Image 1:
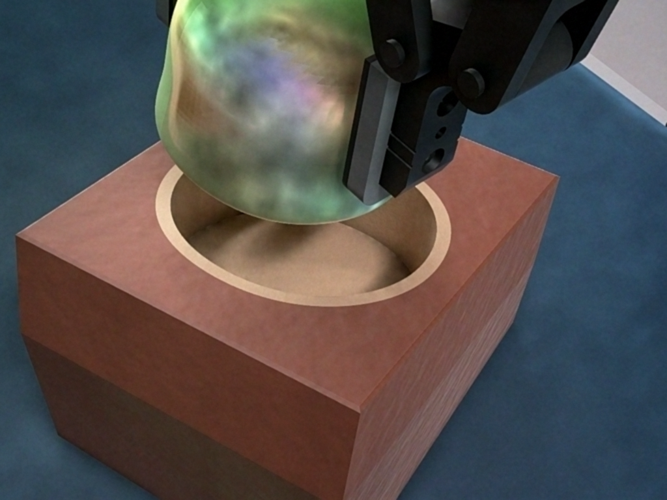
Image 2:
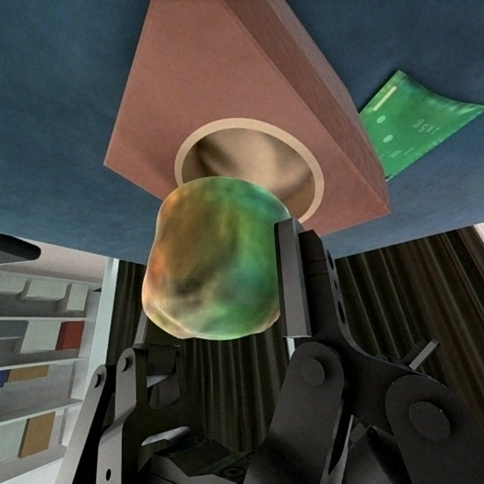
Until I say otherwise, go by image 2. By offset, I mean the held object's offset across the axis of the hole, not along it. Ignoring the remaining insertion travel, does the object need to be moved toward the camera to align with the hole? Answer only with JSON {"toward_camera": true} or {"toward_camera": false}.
{"toward_camera": true}

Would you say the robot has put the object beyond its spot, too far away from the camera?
Yes

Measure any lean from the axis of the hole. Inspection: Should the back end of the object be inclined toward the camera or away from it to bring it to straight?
The back end should be inclined 4° away from the camera.

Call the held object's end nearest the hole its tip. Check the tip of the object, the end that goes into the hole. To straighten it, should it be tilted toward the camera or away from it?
Toward the camera

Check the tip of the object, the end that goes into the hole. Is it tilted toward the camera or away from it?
Away from it

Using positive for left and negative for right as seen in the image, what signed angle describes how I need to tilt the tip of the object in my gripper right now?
-8°

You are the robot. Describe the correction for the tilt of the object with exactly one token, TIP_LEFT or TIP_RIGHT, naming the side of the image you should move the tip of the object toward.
TIP_RIGHT

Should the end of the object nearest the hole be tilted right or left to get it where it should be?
right

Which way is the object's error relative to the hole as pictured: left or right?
Left

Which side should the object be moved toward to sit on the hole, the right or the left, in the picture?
right
